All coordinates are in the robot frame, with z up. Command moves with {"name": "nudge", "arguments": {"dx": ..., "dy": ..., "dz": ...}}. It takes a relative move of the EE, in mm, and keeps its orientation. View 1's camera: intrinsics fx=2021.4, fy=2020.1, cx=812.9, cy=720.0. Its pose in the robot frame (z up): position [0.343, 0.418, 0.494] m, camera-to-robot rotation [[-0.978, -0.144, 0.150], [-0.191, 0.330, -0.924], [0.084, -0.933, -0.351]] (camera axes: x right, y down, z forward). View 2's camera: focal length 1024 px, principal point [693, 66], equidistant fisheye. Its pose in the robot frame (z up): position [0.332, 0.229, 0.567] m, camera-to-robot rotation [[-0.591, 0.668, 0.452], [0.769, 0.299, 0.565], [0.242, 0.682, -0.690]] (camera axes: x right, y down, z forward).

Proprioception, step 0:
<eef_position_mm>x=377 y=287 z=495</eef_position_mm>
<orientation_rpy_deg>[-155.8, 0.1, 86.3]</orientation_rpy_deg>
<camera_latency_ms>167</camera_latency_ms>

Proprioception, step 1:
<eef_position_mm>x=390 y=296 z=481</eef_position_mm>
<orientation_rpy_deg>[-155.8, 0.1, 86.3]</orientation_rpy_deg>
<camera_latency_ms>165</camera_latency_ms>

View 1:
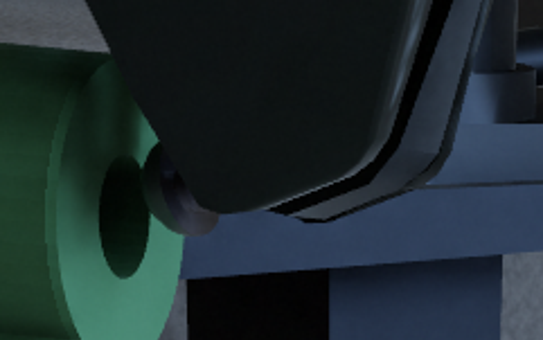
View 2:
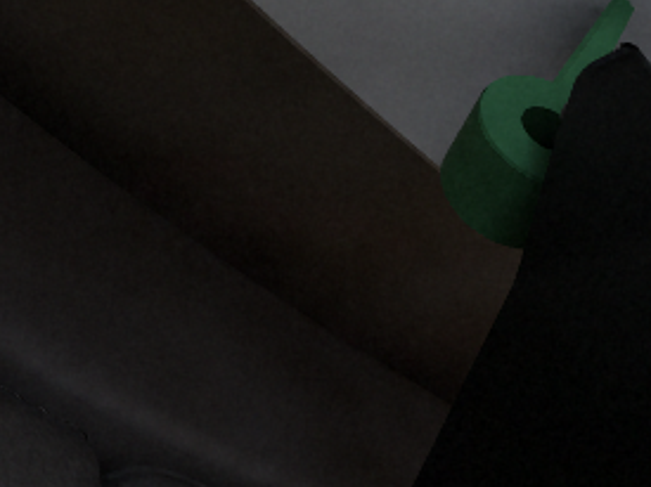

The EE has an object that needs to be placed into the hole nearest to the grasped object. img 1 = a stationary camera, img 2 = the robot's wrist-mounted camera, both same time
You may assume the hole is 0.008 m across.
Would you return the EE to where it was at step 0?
{"name": "nudge", "arguments": {"dx": -13, "dy": -9, "dz": 14}}
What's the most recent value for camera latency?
165 ms
